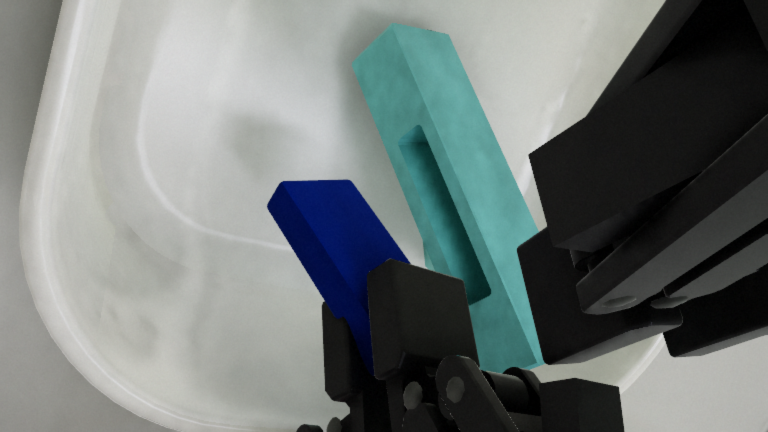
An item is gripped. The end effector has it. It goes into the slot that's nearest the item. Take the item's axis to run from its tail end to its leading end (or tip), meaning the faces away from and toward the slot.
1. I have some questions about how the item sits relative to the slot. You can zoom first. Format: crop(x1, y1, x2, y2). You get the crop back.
crop(210, 20, 620, 430)
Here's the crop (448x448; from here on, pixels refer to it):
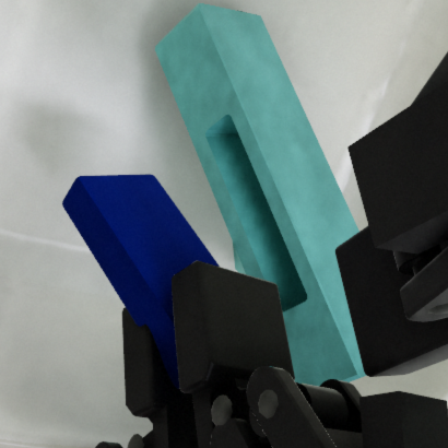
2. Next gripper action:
Turn the item 17 degrees clockwise, as seen from its tail end. Shift the item 9.3 mm toward the top of the picture and 0.5 mm further from the camera. Then guide it straight in.
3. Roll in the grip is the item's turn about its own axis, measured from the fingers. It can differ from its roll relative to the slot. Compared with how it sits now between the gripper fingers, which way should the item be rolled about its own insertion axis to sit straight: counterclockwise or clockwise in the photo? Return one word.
clockwise
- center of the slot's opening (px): (253,211)
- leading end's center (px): (200,264)
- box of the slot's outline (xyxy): [204, 112, 309, 314]
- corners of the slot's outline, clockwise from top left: (204,132), (229,112), (309,299), (279,314)
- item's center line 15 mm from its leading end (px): (143,273)
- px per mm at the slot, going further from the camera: 3.7
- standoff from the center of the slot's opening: 18.4 mm
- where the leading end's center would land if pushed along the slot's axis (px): (261,254)
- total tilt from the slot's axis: 0 degrees
